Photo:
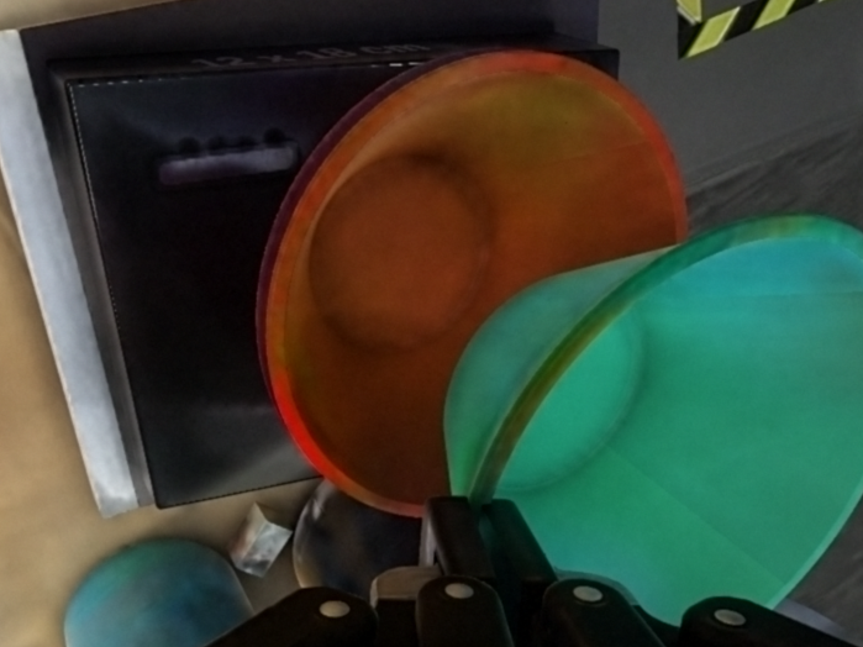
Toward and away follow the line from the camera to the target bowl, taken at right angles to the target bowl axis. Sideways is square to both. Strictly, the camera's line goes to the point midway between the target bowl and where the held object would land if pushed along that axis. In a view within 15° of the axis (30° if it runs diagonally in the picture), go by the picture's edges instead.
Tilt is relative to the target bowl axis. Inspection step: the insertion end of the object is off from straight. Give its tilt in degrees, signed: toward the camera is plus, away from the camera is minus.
4°
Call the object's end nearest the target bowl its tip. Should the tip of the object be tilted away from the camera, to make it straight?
Yes
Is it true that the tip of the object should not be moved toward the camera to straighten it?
Yes
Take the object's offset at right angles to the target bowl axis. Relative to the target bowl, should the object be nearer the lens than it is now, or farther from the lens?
Nearer
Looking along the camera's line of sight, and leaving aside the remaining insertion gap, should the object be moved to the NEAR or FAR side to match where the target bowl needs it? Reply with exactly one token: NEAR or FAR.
NEAR
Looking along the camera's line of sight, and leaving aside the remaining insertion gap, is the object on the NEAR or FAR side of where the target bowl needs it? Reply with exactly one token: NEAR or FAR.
FAR
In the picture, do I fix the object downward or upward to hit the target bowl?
Fix it upward in the picture.
